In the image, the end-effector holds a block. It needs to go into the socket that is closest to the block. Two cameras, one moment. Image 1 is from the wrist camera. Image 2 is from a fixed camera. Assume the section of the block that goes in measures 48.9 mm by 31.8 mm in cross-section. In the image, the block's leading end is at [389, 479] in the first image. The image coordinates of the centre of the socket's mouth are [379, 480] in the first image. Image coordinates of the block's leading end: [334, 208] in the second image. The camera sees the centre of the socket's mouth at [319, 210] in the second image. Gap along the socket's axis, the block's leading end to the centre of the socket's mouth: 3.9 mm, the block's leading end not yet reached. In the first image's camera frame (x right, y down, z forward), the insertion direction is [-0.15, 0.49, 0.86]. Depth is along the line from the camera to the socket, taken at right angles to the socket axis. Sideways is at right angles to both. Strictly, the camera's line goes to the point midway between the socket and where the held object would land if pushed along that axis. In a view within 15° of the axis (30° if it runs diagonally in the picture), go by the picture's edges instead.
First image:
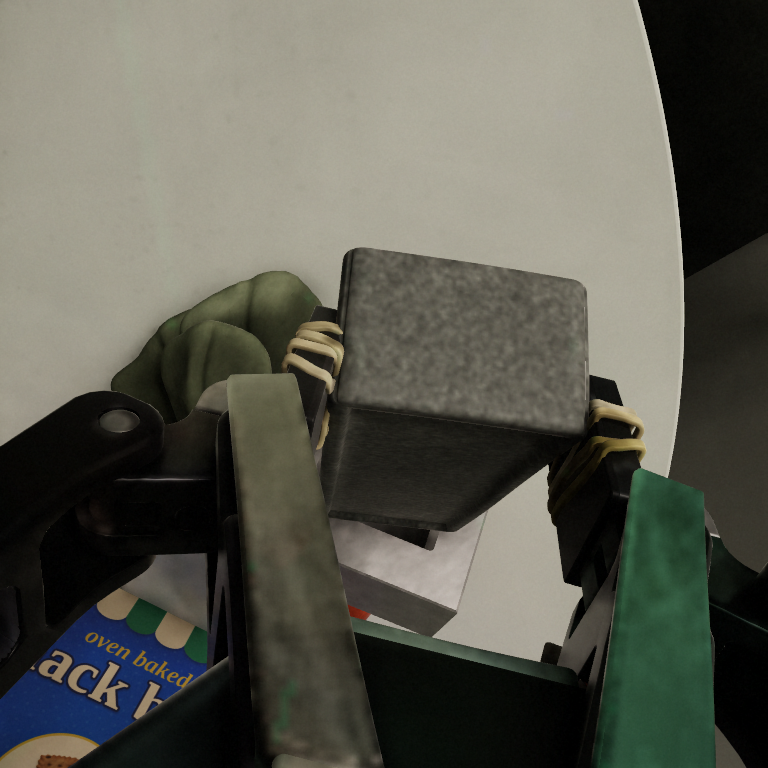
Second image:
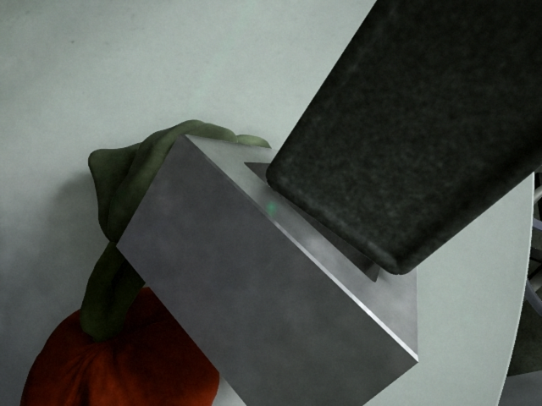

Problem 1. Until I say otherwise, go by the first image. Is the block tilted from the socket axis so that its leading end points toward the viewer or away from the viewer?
Away
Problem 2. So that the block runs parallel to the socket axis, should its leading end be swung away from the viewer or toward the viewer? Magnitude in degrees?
Toward, 10°
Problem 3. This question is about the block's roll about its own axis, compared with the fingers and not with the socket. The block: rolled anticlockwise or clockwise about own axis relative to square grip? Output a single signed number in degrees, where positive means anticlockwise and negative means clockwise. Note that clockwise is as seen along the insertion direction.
+7
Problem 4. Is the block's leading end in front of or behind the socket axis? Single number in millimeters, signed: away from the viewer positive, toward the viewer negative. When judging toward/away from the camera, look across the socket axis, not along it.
-0.2
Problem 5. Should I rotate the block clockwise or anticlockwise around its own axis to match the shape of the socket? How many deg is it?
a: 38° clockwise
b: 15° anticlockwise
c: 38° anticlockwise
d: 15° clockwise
d
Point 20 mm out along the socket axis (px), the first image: [388, 457]
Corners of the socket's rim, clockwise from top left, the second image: [240, 161], [284, 163], [386, 252], [375, 283]
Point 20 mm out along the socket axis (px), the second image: [360, 162]
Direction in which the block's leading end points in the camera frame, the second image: [-0.50, 0.71, 0.50]
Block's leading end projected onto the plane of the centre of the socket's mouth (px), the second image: [327, 217]
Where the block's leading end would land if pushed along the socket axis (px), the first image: [388, 484]
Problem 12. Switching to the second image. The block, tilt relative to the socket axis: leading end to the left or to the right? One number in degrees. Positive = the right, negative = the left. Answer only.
0
